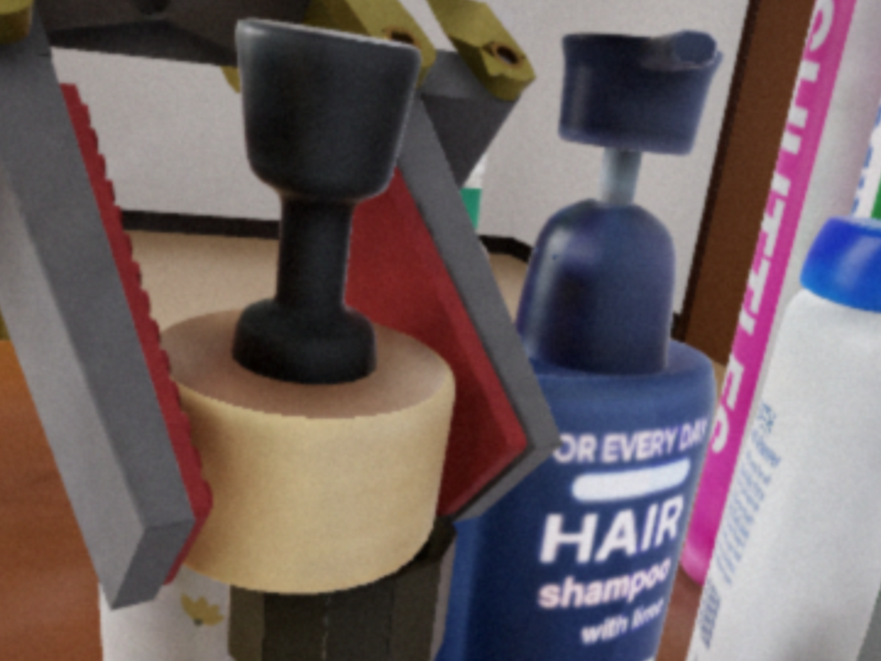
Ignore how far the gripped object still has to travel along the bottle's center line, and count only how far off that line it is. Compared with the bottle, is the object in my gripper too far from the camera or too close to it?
It's too close to the camera.
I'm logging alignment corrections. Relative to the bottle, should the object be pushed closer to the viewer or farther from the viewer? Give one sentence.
It should be pushed farther from the viewer.
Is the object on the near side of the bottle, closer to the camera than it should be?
Yes
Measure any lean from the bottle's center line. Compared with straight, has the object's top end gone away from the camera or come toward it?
Toward
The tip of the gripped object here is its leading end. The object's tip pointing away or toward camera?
away
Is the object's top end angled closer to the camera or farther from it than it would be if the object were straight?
It's angled closer to the camera.
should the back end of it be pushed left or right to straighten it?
left
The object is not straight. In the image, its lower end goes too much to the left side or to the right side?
left
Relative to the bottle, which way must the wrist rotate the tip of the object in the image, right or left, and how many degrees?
Right, 2 degrees
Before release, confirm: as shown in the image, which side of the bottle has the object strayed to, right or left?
Left
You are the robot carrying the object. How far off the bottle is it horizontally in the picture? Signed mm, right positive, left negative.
-7.1 mm
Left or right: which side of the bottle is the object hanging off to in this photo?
left
